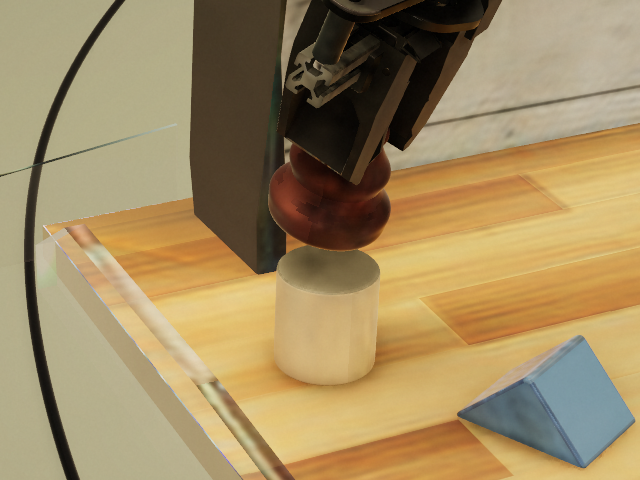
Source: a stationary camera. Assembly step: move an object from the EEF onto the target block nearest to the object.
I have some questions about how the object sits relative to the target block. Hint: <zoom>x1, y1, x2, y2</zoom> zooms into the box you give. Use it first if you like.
<zoom>190, 160, 420, 390</zoom>
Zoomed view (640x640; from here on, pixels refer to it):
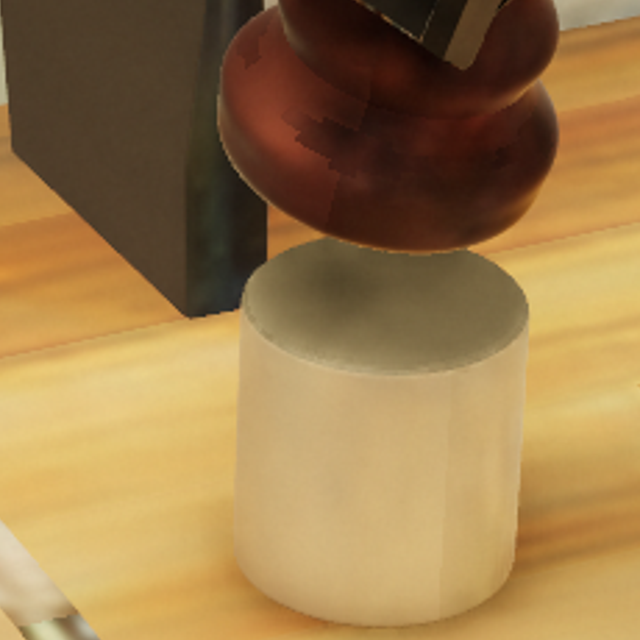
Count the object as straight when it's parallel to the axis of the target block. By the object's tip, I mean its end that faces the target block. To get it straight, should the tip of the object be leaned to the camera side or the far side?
Lean it 7° to the camera side.
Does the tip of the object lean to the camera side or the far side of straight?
It leans to the far side, by 7°.
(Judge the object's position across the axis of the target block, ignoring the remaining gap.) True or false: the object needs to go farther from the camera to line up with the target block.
False
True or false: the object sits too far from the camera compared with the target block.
True
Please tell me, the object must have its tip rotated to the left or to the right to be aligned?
To the right.
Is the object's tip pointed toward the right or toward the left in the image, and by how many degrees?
Toward the left, 11°
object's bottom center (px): (371, 171)
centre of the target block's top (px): (386, 298)
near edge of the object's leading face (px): (363, 259)
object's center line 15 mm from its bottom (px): (407, 46)
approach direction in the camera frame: [-0.04, 0.88, 0.48]
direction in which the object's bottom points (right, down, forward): [-0.23, 0.79, 0.57]
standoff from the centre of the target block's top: 13.5 mm
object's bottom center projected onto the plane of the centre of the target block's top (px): (365, 291)
